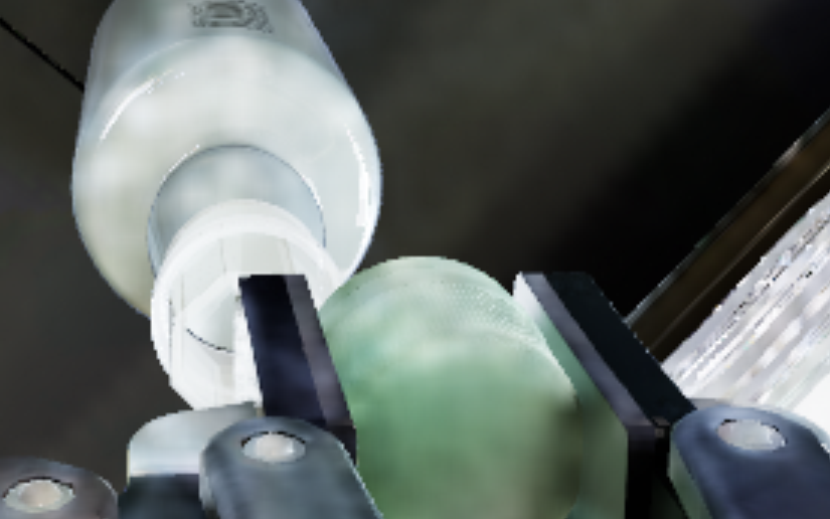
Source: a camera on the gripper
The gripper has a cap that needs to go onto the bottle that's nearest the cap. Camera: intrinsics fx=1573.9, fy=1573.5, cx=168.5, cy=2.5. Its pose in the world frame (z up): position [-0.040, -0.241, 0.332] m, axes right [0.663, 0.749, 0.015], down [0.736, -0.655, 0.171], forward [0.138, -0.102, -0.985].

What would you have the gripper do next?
Tilt the cap's tail end 2° nearer to the camera, pivoting on its leading end. Shift the cap 16.2 mm to the left. Then guide it straight on.

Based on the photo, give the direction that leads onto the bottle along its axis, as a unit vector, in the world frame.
[0.00, 0.00, -1.00]

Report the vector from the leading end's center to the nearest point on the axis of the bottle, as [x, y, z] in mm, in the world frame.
[-7.0, -14.6, 0.0]

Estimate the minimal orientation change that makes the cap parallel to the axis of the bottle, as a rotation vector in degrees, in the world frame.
[0, -3, 0]

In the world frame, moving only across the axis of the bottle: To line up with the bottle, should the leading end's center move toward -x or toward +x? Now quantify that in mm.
-x, 7.0 mm

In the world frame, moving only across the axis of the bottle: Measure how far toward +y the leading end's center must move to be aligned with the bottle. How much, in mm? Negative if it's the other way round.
-14.6

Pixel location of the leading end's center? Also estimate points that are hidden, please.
(415, 368)

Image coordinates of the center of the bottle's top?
(256, 354)

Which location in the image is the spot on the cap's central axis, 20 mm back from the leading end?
(459, 462)

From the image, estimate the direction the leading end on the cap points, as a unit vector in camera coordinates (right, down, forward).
[-0.05, -0.20, 0.98]

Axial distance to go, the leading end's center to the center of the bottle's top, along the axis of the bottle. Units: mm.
14.8 mm

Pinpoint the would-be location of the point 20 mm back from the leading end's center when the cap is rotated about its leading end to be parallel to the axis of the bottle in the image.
(452, 455)
